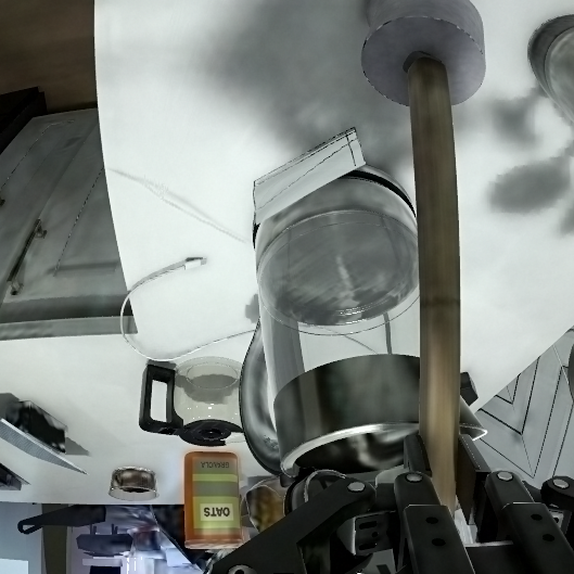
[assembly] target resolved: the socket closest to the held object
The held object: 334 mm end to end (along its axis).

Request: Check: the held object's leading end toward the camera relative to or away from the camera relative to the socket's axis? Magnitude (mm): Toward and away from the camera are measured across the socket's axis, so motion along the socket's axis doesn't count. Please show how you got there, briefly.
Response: Leading end at (426, 66), socket at (422, 66)
Gap along the axis ≈ 3.3 mm
Pushed straight in, it lands at (427, 63)
Its miss has a component of 3.3 px toward the camera
Scale that way ≈ 1.37 px/mm
Offset = 3.3 / 1.37 = 2.4 mm
So: 2.4 mm toward

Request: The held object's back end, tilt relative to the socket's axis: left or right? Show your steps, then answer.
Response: Leading end at (426, 66)
50 mm back along its center line: (432, 132)
If it were straight, that would be at (419, 120)
The difference has a component of 14.3 px right
At about 2.13 px/mm, that's 14.3 / 2.13 = 6.7 mm
Its back end leans asin(6.7 / 50) = 8° that way, so its leading end points left
So: Right

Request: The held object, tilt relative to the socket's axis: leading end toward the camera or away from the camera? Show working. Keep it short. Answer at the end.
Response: Leading end at (426, 66)
50 mm back along its center line: (432, 132)
If it were straight, that would be at (419, 120)
The difference has a component of 10.6 px away from the camera
At about 1.46 px/mm, that's 10.6 / 1.46 = 7.3 mm
Its back end leans asin(7.3 / 50) = 8° that way, so its leading end points toward the camera
So: Toward
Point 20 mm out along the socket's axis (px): (420, 85)
